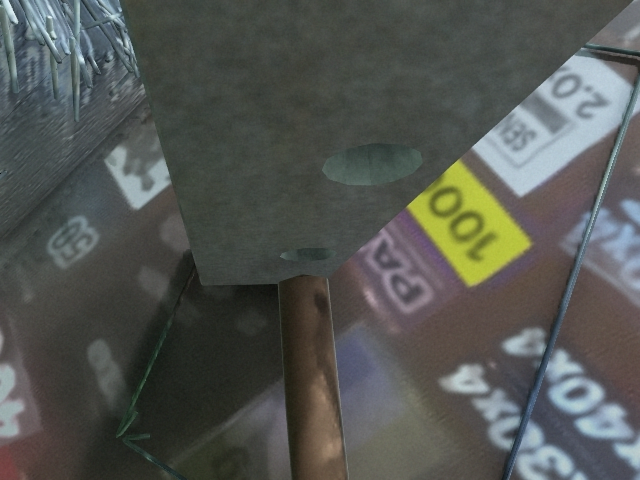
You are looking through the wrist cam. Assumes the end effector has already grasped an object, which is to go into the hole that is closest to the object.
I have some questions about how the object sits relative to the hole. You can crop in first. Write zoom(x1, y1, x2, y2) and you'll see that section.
zoom(180, 200, 440, 460)
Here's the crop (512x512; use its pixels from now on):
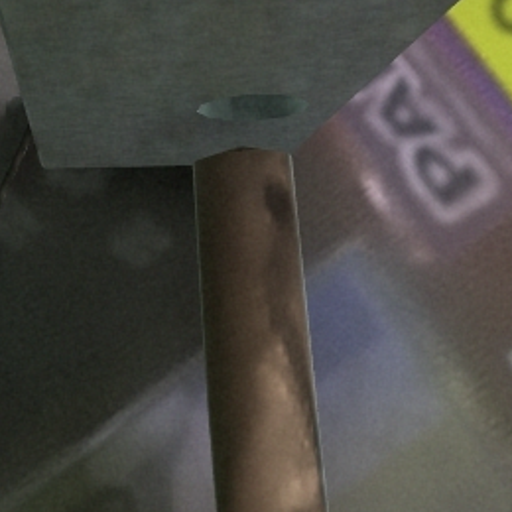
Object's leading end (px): (243, 145)
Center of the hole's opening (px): (253, 108)
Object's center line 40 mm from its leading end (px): (261, 446)
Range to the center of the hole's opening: 12.5 cm
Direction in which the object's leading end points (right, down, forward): [-0.07, -0.96, 0.27]
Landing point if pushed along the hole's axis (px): (241, 112)
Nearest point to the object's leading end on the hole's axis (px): (255, 141)
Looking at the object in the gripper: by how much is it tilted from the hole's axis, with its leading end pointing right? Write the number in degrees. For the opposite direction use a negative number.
-1
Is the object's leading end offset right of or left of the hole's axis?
Left
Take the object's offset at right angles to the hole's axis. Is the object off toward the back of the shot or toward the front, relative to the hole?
Toward the back
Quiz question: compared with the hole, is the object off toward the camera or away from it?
Away from it
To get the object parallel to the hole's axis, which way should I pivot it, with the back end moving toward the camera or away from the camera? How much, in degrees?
0°
